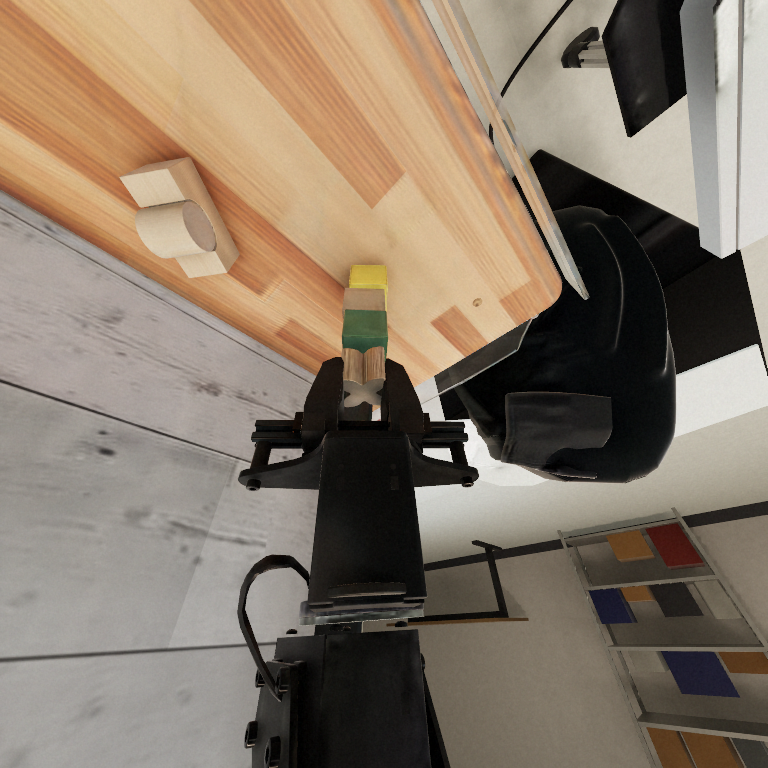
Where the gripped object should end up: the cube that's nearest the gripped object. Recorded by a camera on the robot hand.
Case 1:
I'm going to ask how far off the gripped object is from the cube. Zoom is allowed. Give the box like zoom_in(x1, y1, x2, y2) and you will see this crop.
zoom_in(310, 290, 430, 410)
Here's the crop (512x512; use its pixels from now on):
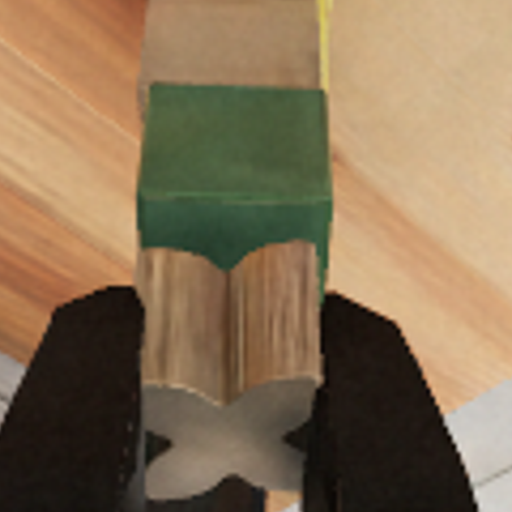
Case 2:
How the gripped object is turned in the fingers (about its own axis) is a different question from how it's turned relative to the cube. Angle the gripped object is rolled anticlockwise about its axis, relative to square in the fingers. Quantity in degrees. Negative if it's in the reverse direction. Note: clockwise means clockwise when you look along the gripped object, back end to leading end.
7.4
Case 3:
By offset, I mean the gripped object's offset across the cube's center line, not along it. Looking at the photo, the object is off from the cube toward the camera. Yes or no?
Yes
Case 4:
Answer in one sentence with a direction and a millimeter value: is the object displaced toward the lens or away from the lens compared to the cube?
It is displaced 5.6 mm toward the lens.
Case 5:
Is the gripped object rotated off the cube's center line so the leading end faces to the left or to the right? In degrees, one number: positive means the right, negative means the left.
-0.1
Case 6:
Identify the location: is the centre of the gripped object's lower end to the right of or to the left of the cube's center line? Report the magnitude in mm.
0.3 mm left
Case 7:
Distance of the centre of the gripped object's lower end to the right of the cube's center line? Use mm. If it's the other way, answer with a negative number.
-0.3
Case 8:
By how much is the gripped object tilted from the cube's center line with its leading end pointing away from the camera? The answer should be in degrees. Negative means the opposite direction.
-0.9
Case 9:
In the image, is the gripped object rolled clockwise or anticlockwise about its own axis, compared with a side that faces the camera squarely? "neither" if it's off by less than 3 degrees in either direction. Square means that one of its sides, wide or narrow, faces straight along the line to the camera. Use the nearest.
anticlockwise
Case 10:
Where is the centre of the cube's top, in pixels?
[234, 272]
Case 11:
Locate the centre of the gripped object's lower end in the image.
[231, 306]
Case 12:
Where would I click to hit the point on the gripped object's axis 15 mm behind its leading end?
[229, 387]
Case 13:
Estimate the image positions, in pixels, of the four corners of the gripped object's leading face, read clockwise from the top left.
[130, 247], [314, 238], [321, 360], [156, 368]
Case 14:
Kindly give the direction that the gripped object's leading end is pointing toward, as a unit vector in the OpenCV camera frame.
[-0.03, -0.76, 0.65]
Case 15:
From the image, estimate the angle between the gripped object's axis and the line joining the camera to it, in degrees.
45.1
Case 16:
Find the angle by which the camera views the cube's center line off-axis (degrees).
42.6
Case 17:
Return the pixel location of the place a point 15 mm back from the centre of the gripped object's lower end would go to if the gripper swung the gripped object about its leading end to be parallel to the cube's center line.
[229, 385]
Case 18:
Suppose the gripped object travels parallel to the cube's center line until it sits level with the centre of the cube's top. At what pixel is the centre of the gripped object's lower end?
[233, 244]
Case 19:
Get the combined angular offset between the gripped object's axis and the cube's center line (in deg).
0.9
